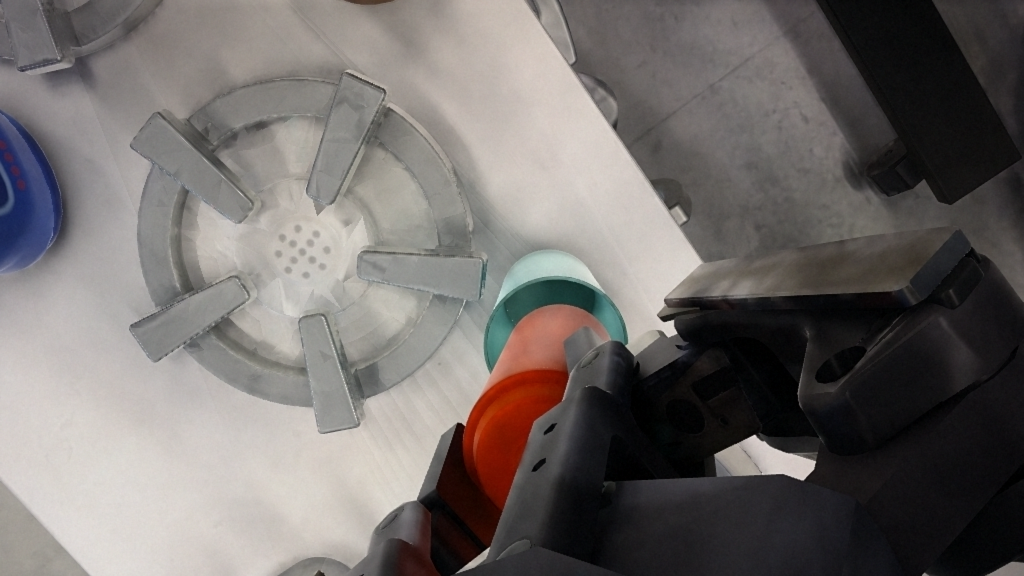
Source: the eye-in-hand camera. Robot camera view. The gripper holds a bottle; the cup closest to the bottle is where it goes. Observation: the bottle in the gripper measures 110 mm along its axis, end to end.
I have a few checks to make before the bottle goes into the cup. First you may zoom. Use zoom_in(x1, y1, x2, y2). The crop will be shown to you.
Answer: zoom_in(450, 230, 680, 460)
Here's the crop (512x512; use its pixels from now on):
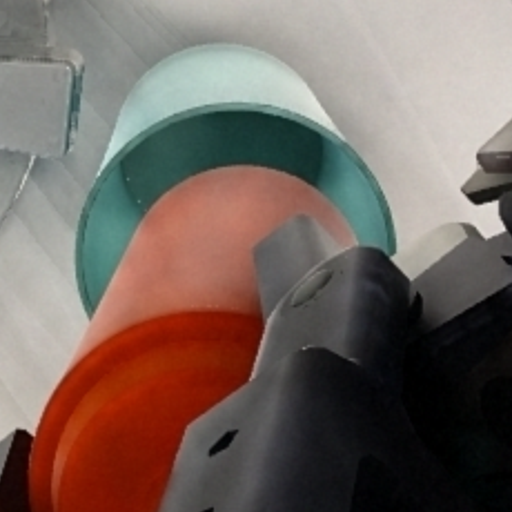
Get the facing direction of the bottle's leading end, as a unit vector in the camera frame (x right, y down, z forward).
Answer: [0.10, -0.15, 0.98]
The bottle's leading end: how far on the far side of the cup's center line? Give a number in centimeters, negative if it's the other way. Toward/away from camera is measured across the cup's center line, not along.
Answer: -0.01
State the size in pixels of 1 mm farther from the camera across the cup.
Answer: 6.5
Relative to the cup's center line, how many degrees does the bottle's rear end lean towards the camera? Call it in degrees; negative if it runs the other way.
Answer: 5.6
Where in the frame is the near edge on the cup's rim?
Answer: [214, 111]
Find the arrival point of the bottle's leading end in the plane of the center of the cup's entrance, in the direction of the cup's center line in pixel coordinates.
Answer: [241, 258]
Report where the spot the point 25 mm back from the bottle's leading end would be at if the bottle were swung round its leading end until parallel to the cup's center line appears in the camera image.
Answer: [254, 344]
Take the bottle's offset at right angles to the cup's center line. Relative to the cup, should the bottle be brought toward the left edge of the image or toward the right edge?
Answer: It should be brought toward the left edge.
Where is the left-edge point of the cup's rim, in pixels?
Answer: [83, 280]
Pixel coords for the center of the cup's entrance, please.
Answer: [235, 259]
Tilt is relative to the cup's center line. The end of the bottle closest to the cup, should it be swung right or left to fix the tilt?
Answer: It should be swung left.
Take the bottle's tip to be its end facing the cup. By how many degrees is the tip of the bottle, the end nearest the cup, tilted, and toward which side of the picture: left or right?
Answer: 4.1° to the right
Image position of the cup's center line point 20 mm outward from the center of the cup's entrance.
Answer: [241, 304]
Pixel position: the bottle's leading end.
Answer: [244, 282]
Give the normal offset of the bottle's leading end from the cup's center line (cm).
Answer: 0.09
